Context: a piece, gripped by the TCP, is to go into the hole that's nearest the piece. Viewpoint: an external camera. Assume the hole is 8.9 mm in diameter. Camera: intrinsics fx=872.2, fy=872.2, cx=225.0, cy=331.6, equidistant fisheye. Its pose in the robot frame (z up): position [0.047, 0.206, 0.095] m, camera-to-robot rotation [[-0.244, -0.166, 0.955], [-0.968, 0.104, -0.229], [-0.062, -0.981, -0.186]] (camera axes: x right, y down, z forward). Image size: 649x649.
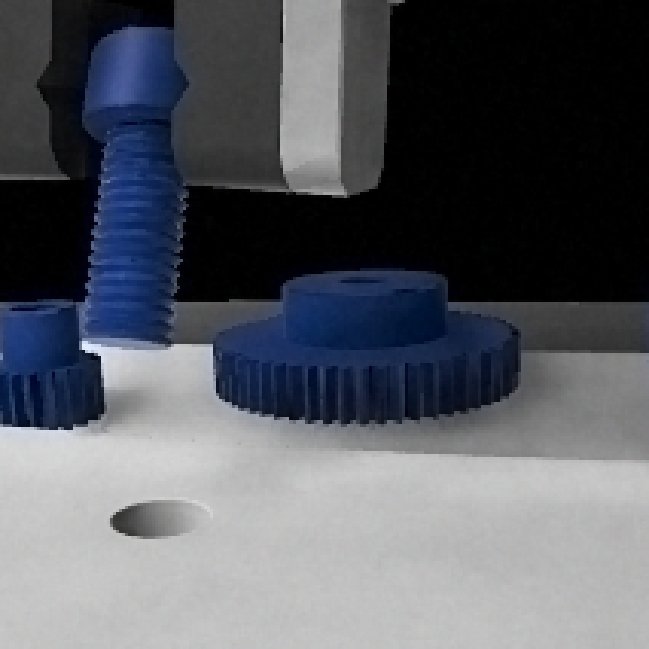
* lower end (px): (126, 344)
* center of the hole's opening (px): (160, 516)
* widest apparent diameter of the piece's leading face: 92 px
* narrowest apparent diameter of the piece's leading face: 11 px
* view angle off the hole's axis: 68°
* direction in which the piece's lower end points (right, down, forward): [-0.09, 0.99, -0.14]
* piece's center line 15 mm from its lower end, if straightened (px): (113, 174)
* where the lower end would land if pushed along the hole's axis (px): (142, 512)

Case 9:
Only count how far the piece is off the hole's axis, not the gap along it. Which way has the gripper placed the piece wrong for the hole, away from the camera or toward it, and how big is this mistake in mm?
Away from the camera, 1.3 mm.

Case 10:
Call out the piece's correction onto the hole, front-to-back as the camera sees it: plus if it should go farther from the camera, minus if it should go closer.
-1.3 mm

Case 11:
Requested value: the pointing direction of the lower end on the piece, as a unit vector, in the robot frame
[-0.28, 0.22, -0.93]

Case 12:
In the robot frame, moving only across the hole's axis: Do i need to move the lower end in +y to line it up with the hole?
no

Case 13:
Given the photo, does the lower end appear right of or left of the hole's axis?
left

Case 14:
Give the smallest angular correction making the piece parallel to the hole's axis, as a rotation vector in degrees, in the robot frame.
[-13, -16, 0]

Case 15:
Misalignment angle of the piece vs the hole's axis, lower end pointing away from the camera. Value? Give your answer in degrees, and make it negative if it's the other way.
-18

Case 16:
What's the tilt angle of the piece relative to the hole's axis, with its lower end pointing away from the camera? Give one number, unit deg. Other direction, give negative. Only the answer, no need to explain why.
-18

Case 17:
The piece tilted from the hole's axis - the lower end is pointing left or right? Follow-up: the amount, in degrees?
left, 10°

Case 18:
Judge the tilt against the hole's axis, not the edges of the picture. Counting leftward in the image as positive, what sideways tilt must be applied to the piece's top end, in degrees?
10°
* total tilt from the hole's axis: 21°
